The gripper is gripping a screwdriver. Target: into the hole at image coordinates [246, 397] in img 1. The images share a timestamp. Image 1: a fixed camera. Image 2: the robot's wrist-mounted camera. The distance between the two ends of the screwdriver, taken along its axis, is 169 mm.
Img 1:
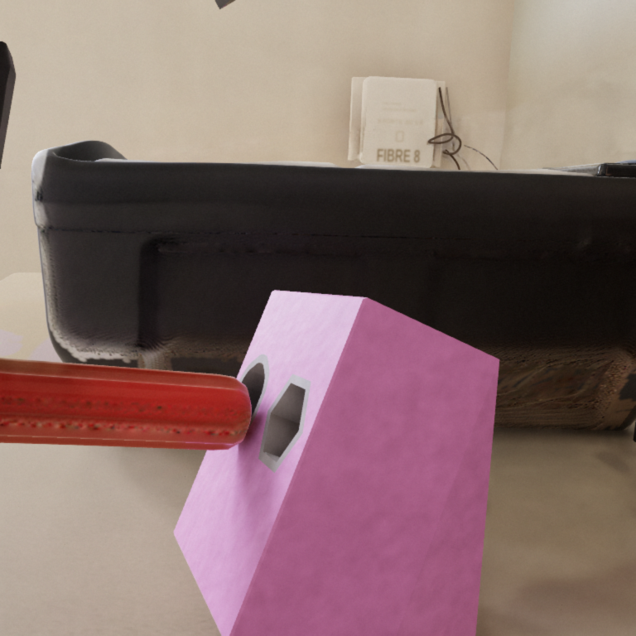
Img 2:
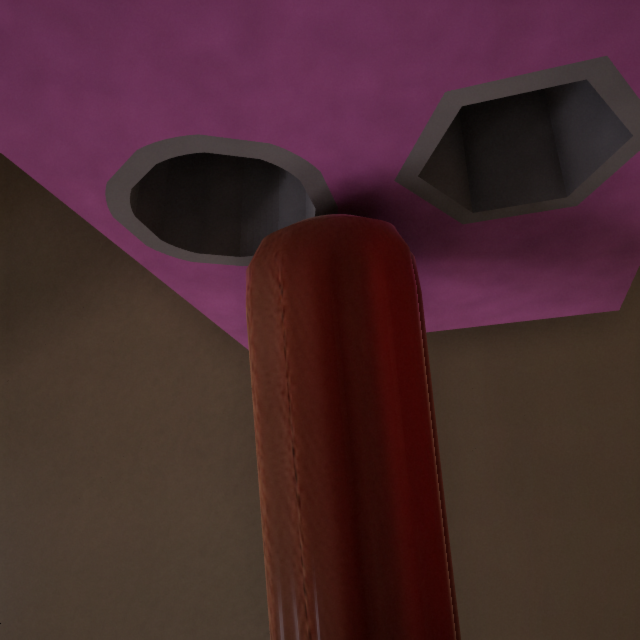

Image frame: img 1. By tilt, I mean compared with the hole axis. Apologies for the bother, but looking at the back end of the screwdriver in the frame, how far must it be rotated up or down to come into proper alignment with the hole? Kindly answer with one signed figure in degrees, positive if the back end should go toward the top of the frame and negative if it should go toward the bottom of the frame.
+16°

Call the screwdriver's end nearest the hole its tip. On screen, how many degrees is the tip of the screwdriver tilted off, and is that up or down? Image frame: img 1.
16°, up

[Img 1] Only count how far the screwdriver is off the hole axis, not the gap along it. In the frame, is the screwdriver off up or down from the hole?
down

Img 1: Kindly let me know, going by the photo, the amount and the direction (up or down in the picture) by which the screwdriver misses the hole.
Down, 3.7 mm

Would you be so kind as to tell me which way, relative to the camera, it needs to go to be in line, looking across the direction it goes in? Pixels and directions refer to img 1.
Away from the camera

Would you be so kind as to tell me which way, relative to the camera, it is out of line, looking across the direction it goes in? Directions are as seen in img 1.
Toward the camera
